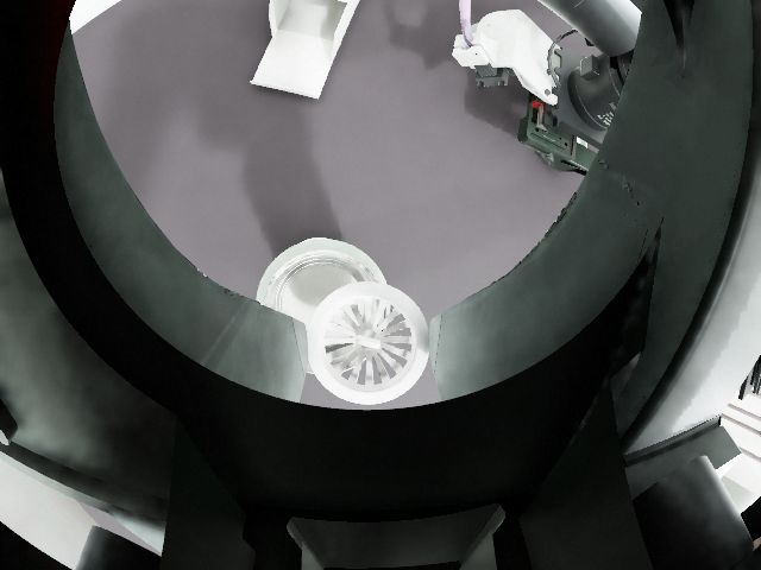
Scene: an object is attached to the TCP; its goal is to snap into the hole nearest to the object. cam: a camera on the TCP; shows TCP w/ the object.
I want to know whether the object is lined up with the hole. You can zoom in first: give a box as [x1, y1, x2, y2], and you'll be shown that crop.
[210, 150, 500, 440]
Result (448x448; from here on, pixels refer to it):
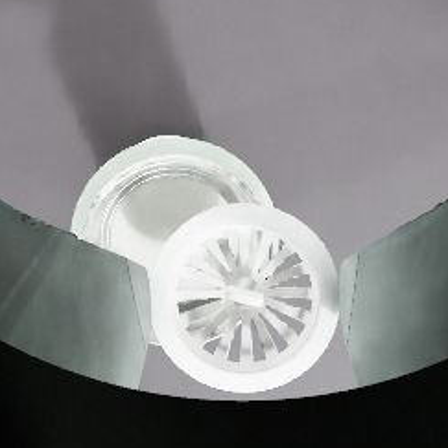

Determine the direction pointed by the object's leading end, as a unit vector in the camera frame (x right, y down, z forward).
[-0.01, 0.07, 1.00]

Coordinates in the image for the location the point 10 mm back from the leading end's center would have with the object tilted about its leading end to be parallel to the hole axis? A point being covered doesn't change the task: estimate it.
[252, 305]

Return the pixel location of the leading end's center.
[245, 292]

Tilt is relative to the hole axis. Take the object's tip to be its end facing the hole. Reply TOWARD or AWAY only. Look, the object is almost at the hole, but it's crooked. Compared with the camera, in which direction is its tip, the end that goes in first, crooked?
AWAY

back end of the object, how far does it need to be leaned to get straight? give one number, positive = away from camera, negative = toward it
+15°

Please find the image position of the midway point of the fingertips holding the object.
[241, 256]

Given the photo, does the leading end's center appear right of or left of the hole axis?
Right

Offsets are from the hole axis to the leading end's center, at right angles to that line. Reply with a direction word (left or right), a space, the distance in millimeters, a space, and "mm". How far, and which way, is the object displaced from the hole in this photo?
right 13.2 mm

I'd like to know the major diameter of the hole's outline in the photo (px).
185

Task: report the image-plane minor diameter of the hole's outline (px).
178

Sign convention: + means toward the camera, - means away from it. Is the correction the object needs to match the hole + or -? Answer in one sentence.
The correction is +.

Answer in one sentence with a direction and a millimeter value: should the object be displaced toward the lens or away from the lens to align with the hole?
It should be displaced 12.9 mm toward the lens.

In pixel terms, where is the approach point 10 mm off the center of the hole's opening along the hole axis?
[178, 267]

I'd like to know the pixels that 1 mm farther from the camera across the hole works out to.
3.8

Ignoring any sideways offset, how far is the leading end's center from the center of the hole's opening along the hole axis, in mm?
Unclear from nearly end-on: roughly 4 to 18 mm. A side view would help.
